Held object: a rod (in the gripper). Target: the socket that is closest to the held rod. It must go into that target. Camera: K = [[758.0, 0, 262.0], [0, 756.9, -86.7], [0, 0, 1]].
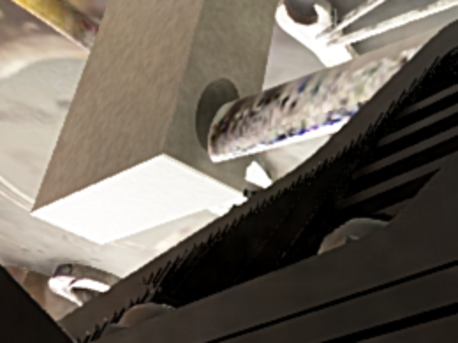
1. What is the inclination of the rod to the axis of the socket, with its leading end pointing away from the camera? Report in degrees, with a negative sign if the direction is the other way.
6

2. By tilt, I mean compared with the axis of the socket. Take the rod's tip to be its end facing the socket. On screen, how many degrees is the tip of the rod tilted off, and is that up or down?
3°, up

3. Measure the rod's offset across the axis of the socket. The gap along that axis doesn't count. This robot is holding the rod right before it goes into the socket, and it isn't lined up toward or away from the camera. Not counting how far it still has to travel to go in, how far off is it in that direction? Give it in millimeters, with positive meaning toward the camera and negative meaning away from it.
+2 mm

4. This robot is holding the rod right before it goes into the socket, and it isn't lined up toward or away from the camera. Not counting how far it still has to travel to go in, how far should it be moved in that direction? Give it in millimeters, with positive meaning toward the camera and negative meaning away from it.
-2 mm

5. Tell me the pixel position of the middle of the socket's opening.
(218,114)

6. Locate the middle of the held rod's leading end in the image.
(221,132)

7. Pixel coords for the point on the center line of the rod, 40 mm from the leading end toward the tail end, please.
(345,93)

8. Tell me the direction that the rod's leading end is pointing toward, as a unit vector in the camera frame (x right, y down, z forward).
[-0.58, 0.38, 0.72]

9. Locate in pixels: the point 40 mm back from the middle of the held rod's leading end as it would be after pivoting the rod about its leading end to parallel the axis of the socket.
(354,73)

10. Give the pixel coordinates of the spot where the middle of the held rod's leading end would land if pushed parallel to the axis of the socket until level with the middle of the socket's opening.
(217,134)
